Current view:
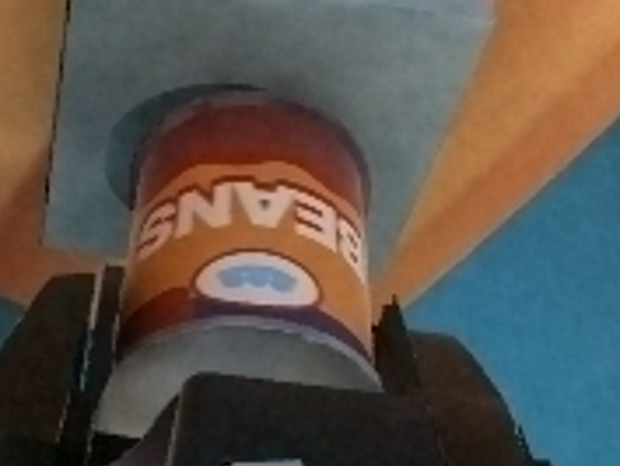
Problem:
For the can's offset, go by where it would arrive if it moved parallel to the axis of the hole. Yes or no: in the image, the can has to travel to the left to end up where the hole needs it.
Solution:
Yes

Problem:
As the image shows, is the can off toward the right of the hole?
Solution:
Yes

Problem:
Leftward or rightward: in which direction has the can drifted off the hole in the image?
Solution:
Rightward

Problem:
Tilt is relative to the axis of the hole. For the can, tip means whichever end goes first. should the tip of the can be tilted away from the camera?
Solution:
no
